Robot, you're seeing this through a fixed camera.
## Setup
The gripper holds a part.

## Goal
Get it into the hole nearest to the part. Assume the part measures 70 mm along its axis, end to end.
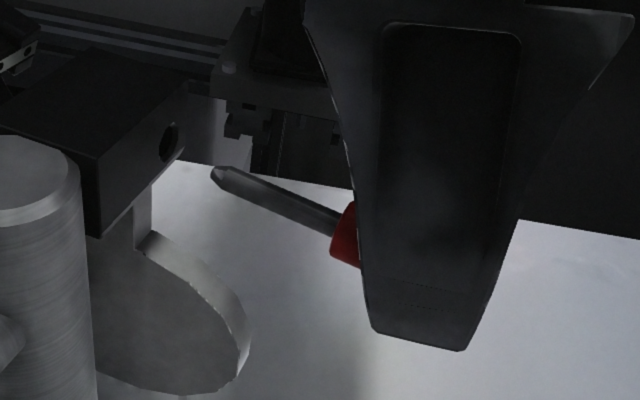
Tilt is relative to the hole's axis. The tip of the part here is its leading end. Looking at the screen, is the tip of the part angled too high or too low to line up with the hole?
Too high

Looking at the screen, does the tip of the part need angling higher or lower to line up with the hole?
Lower

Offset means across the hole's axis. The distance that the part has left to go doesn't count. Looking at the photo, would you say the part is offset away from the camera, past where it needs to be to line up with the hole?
Yes

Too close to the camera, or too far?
Too far.

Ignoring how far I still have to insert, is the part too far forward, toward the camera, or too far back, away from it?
It's too far back.

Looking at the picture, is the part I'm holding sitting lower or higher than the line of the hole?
lower

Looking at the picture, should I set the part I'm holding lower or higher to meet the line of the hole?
higher

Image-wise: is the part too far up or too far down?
Too far down

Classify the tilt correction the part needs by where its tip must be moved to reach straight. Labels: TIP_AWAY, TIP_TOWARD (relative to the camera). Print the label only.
TIP_TOWARD

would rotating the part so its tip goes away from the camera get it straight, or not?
no

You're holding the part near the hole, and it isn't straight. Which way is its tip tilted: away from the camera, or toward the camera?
away
